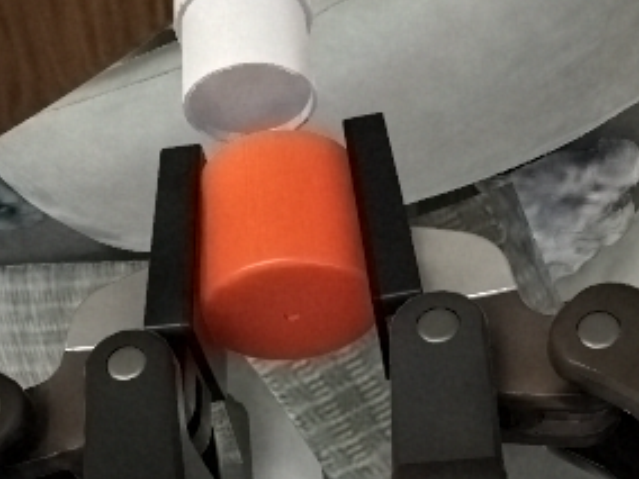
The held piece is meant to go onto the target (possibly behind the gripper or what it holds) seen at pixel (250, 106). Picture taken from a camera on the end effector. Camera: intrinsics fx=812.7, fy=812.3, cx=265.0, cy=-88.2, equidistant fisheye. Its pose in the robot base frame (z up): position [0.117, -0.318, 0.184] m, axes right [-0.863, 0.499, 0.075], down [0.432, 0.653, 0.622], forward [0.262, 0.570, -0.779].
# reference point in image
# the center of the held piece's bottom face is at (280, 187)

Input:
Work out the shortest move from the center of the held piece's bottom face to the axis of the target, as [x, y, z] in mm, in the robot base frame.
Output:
[1.6, -5.0, 0.0]
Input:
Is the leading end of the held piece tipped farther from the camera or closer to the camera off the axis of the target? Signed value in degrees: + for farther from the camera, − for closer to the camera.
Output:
11
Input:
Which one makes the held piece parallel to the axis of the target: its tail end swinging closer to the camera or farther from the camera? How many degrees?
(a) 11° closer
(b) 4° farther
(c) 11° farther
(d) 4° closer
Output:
c
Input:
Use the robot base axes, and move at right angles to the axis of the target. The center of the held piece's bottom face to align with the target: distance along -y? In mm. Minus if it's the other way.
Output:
5.0
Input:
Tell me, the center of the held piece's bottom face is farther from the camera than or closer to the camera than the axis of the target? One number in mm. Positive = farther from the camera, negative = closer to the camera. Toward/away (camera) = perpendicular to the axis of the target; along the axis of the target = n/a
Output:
3.7
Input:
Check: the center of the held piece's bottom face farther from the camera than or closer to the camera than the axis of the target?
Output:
farther
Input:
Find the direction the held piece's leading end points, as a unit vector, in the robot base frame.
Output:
[0.08, 0.18, -0.98]
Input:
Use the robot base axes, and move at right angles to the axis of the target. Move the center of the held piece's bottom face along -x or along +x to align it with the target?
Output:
+x
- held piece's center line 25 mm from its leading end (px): (291, 311)
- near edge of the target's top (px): (245, 62)
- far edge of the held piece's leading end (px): (284, 238)
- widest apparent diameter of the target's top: 135 px
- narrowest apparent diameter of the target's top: 81 px
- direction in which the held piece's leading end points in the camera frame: [-0.05, -0.46, 0.89]
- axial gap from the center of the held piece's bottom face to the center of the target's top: 14.6 mm
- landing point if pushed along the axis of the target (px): (273, 117)
